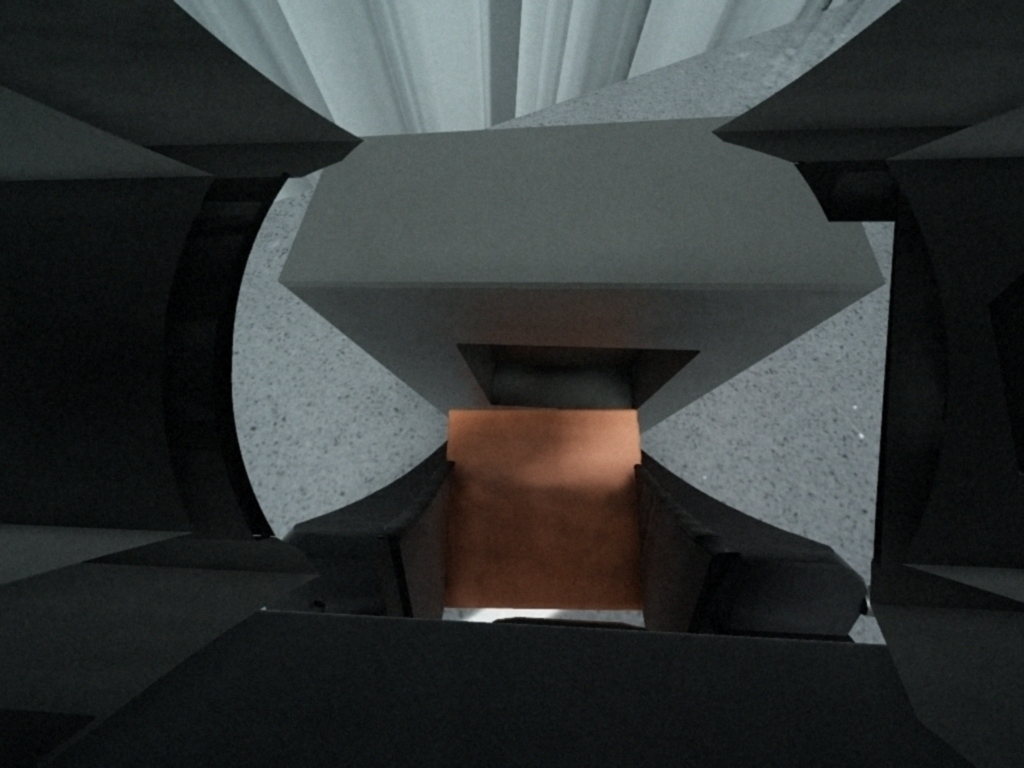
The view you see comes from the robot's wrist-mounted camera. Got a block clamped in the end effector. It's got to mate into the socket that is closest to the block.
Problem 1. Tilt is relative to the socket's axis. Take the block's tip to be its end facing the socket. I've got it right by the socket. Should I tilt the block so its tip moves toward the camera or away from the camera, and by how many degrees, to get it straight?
Tip away from the camera, 7.0°
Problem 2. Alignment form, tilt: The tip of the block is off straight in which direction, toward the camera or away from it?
The tip is off straight by 7.0° toward the camera.
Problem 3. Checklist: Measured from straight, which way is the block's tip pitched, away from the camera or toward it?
The tip is pitched 7.0° toward the camera.
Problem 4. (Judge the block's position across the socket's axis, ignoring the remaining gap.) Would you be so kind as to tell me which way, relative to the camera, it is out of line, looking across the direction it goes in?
Away from the camera
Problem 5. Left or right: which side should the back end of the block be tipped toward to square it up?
Left
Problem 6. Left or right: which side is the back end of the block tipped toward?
Right
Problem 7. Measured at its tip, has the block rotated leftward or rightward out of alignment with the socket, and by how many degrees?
Leftward, 3.7°
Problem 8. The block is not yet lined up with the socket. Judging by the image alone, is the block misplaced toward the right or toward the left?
Toward the left
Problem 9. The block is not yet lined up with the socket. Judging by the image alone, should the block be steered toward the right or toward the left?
Toward the right
